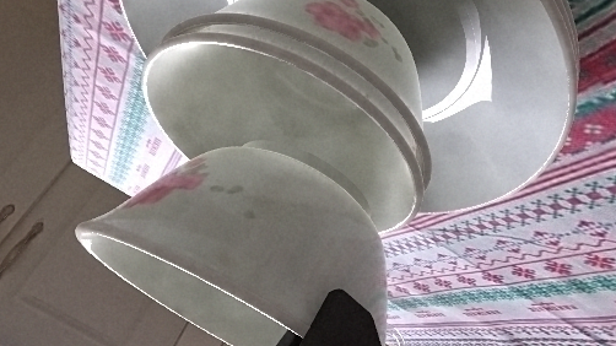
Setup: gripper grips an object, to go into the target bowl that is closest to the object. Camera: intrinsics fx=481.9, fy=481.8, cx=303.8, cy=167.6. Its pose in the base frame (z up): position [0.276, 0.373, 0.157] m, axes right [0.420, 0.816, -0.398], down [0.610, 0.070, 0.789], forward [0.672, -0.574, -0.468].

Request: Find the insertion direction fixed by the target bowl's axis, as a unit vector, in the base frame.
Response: [0.00, 0.00, -1.00]
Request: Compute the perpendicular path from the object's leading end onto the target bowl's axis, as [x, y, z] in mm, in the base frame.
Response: [-13.3, -7.9, 0.0]
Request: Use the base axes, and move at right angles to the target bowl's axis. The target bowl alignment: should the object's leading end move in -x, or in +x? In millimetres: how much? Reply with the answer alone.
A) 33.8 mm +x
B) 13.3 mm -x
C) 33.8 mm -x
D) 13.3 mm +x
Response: B
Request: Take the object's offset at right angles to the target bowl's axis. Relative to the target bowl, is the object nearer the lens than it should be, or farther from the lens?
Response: Farther
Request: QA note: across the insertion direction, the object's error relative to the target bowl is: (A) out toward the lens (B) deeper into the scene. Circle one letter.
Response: B
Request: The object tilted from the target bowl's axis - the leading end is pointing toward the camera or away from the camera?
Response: Toward
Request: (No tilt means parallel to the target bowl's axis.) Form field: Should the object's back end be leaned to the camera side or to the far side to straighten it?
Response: The back end should be leaned 2° to the camera side.
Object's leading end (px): (302, 188)
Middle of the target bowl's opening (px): (273, 155)
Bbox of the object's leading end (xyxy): [238, 140, 370, 229]
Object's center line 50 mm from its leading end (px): (233, 313)
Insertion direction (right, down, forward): [0.40, -0.79, 0.47]
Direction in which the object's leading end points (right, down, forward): [0.44, -0.78, 0.45]
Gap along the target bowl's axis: 4.1 mm
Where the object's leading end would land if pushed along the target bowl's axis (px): (306, 179)
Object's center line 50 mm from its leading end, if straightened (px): (239, 315)
